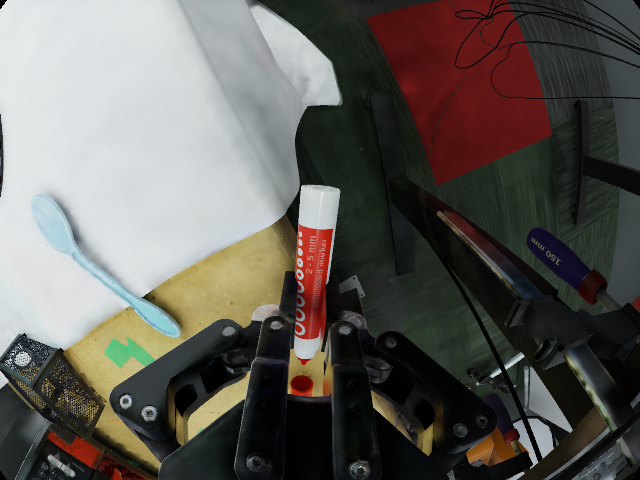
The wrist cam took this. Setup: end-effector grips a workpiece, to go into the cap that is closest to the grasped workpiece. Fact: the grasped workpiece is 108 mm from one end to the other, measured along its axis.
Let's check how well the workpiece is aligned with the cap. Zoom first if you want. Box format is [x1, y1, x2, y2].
[250, 280, 370, 400]
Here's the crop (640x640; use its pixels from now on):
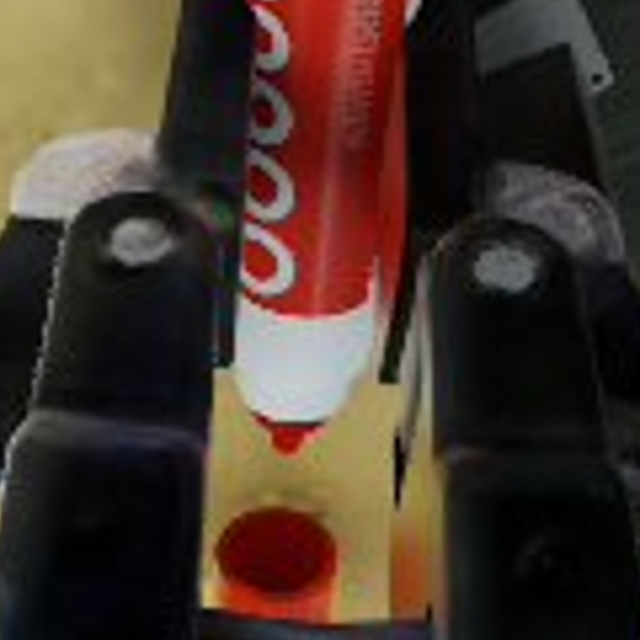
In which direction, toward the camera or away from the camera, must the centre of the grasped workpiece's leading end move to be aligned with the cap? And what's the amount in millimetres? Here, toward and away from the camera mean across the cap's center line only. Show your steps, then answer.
Leading end at [286, 445], cap at [276, 553]
Gap along the axis ≈ 27.7 mm
Pushed straight in, it lands at [277, 576]
Its miss has a component of 23.3 px toward the camera
Scale that way ≈ 5.89 px/mm
Offset = 23.3 / 5.89 = 4.0 mm
=> away, 4.0 mm
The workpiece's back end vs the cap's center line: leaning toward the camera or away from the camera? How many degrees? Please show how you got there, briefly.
If it were straight, the workpiece would be seen about 41° from end-on
It's seen about 45° from end-on
Its back end leans 45 - 41 = 4° away from the camera, so its leading end points toward the camera
=> away, 4 degrees
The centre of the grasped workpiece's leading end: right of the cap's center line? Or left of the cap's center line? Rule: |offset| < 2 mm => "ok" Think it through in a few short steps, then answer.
Leading end at [286, 445], cap at [276, 553]
Gap along the axis ≈ 27.7 mm
Pushed straight in, it lands at [277, 576]
Its miss has a component of 2.3 px right
Scale that way ≈ 7.62 px/mm
Offset = 2.3 / 7.62 = 0.3 mm
=> ok
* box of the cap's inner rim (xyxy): [225, 514, 327, 593]
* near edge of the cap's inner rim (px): [274, 593]
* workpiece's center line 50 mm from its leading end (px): [320, 89]
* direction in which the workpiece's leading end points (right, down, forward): [-0.10, 0.94, 0.32]
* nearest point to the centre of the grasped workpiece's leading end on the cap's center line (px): [285, 420]
